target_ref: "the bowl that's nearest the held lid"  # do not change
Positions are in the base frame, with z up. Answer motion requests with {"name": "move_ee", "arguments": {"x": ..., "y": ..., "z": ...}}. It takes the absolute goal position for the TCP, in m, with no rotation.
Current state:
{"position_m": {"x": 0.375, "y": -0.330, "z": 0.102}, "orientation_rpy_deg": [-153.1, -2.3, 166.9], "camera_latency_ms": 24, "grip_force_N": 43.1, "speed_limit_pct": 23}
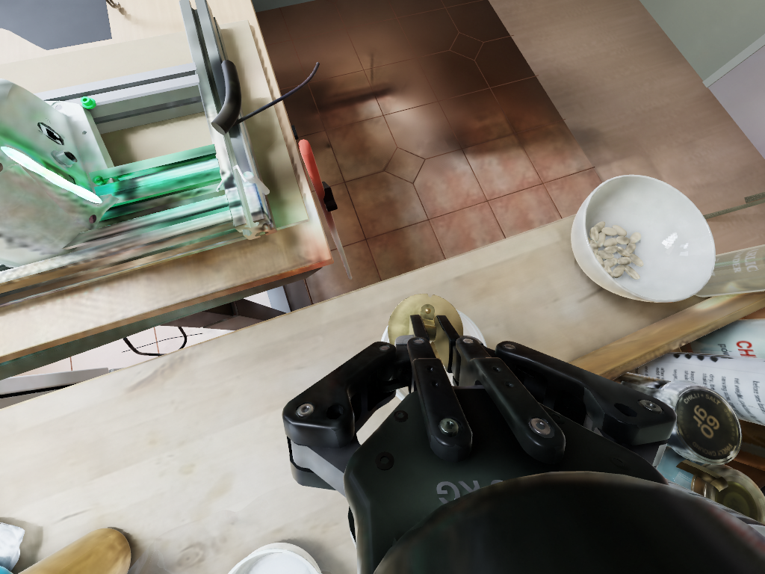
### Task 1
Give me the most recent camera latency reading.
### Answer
24 ms
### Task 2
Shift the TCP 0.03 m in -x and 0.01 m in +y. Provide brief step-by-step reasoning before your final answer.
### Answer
Now at {"x": 0.375, "y": -0.330, "z": 0.102}
Move by {"x": -0.030, "y": 0.010, "z": 0.000}
x: 0.375 - 0.030 = 0.345
y: -0.330 + 0.010 = -0.320
z: 0.102 + 0.000 = 0.102
Answer: {"name": "move_ee", "arguments": {"x": 0.345, "y": -0.320, "z": 0.102}}
